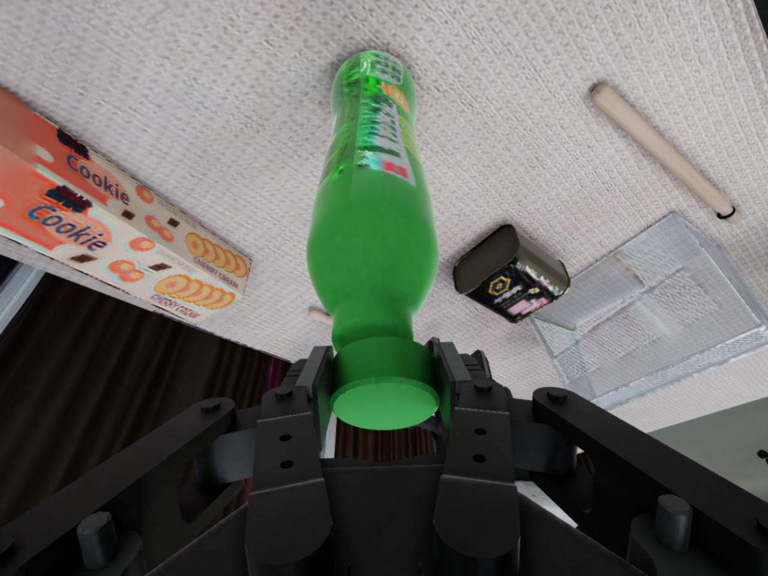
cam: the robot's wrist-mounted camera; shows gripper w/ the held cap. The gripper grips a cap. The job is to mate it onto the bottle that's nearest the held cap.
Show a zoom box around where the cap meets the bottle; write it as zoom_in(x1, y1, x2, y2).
zoom_in(270, 290, 450, 470)
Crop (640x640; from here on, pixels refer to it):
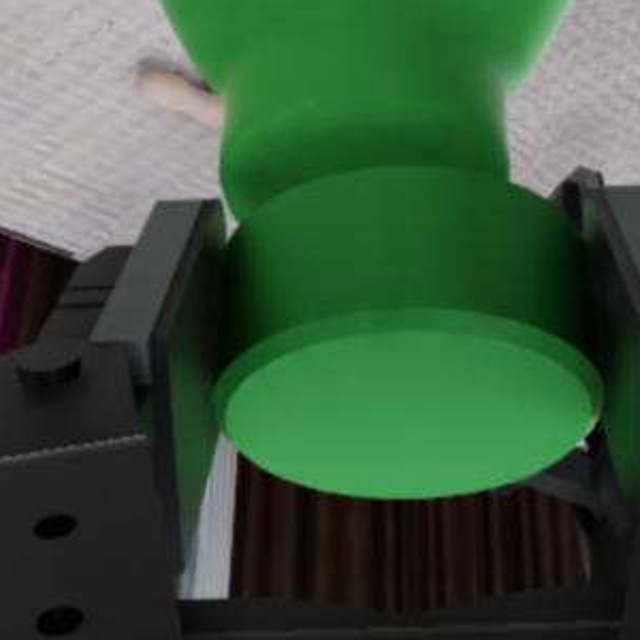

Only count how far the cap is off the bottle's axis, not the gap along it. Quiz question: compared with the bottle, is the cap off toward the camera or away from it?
Toward it

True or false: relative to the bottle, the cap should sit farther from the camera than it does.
True

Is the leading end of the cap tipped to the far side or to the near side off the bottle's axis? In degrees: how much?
far side, 1°
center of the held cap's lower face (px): x=405, y=272
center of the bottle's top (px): x=364, y=194
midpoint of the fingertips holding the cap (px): x=406, y=297
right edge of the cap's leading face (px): x=587, y=270
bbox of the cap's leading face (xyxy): [222, 165, 587, 361]
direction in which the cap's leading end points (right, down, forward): [-0.02, -0.74, 0.68]
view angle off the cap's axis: 58°

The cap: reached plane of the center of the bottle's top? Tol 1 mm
no
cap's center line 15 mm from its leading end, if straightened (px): x=407, y=401
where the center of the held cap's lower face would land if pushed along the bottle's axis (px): x=404, y=186
